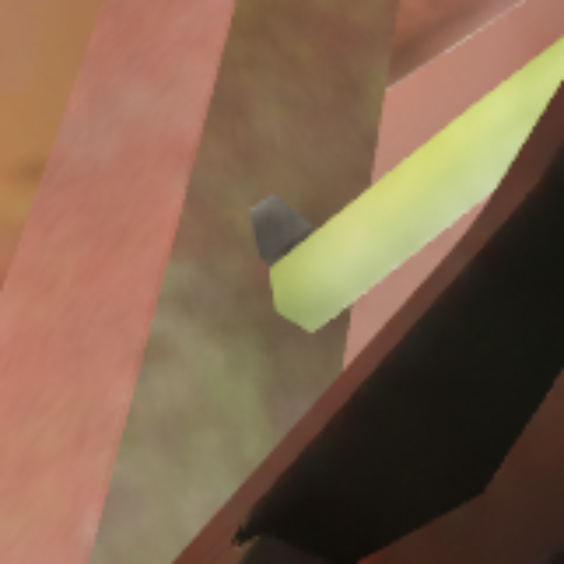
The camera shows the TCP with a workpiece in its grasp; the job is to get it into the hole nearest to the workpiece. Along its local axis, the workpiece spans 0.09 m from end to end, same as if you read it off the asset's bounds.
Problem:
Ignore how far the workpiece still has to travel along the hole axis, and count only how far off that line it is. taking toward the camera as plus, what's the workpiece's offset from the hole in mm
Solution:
+16.3 mm
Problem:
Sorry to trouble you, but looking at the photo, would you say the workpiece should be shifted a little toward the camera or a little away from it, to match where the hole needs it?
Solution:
away
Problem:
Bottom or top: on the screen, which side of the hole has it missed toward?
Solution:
bottom
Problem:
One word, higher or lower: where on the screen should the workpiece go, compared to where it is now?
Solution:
higher
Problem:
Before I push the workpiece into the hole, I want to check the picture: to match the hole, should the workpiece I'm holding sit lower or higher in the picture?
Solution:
higher
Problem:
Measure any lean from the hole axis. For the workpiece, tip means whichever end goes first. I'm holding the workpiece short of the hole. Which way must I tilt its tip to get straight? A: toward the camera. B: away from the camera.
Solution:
A
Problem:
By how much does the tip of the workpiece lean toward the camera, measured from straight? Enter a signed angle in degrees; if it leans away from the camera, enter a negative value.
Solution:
-16°
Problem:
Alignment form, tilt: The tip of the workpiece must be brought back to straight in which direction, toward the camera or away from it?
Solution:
The tip must be brought back 16° toward the camera.
